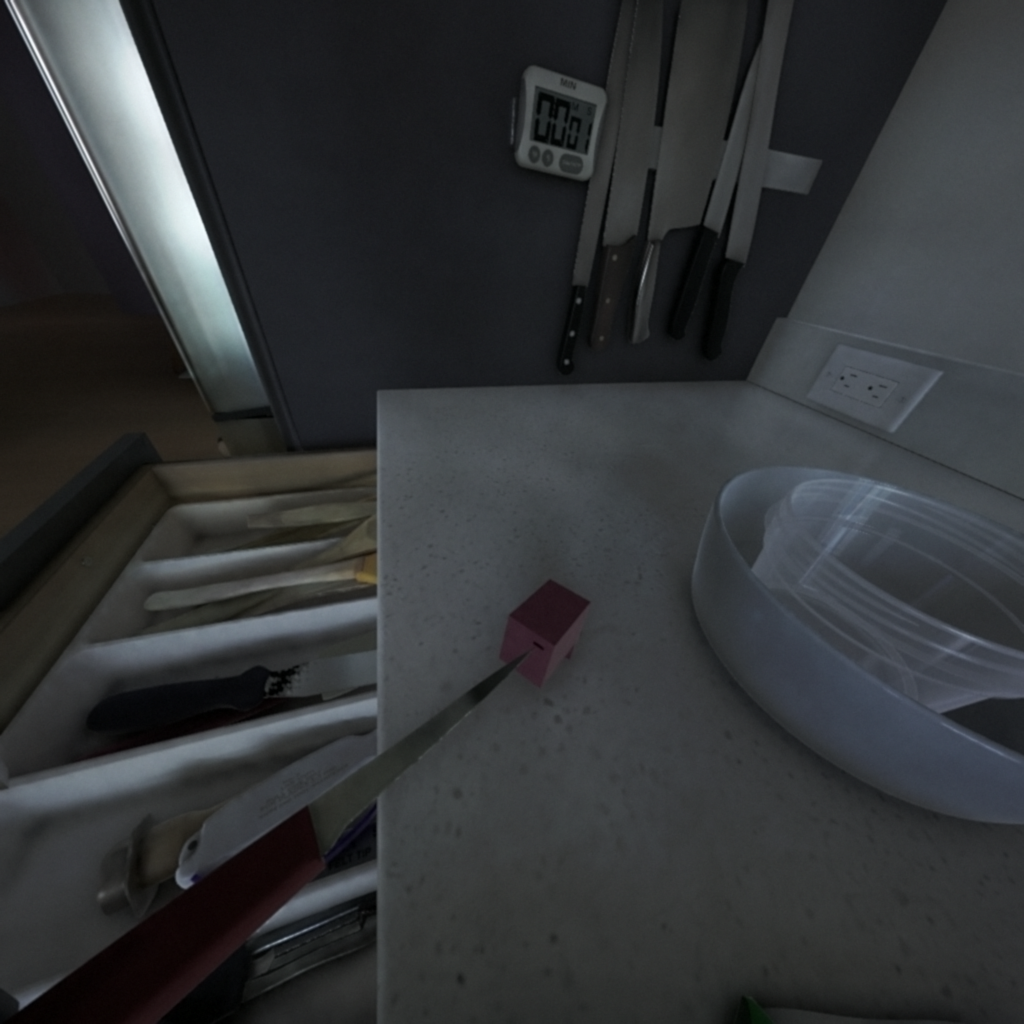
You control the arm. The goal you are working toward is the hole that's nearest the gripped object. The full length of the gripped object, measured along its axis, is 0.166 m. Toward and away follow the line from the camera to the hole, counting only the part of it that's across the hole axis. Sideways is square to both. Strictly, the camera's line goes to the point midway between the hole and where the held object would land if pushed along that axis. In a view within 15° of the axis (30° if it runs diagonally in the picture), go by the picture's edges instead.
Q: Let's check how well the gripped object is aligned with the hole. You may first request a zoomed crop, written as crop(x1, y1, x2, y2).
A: crop(470, 600, 570, 700)
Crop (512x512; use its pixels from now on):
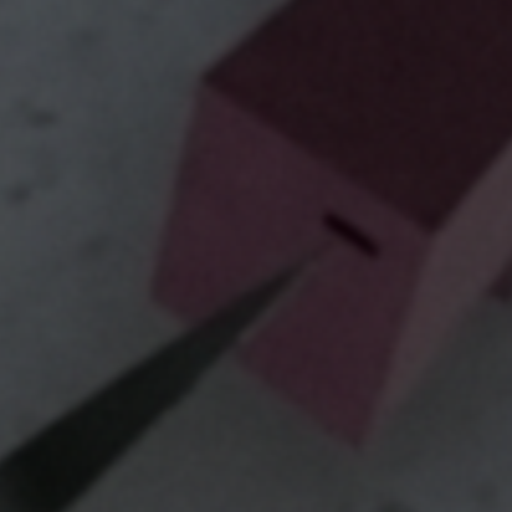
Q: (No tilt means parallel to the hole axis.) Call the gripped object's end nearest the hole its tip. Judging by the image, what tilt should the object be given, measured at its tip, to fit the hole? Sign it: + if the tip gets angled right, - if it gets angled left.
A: -8°
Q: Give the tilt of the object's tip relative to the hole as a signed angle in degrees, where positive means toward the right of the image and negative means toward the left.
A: +8°
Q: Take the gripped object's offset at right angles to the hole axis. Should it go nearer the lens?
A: No
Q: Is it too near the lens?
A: Yes
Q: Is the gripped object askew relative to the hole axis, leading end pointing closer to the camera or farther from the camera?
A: closer
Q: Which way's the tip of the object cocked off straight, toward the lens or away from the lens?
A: Toward
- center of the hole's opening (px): (350, 233)
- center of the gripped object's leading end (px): (334, 241)
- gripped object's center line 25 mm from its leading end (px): (71, 452)
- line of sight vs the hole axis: 48°
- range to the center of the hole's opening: 14.7 cm
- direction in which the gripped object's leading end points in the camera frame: [0.73, -0.32, 0.61]
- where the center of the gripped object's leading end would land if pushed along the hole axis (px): (369, 201)
